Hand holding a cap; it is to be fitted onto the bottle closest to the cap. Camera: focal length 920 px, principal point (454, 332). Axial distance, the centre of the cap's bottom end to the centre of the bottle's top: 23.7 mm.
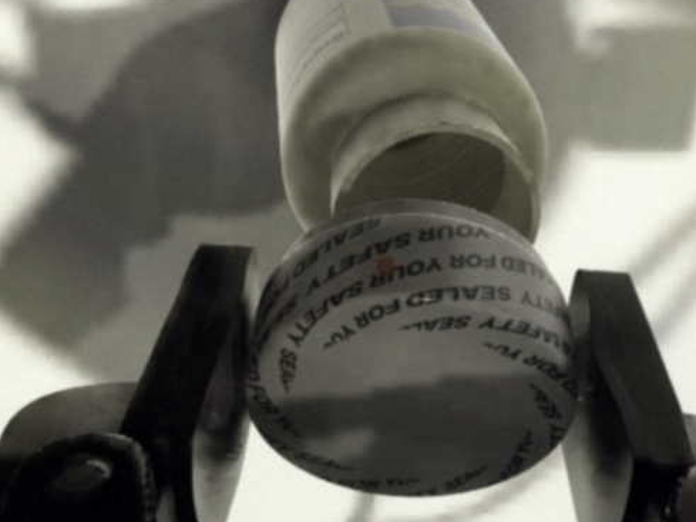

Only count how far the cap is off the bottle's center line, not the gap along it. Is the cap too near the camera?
Yes
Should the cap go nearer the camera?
No
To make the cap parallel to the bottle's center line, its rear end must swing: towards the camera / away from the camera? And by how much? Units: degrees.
10.7° towards
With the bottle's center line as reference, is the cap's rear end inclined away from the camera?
yes
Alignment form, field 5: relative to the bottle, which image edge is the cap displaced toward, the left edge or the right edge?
Left edge
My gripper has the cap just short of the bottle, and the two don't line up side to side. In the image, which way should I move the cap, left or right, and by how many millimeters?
Right, 7 mm
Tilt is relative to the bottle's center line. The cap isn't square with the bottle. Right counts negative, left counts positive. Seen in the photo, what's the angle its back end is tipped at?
12.7°
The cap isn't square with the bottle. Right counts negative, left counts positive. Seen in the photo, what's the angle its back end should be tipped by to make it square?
-12.7°
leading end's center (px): (415, 306)
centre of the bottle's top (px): (438, 224)
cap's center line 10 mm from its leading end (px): (413, 364)
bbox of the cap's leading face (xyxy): [273, 197, 555, 392]
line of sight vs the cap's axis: 46.7°
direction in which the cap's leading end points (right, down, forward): [0.00, -0.75, 0.66]
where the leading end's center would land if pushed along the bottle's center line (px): (392, 221)
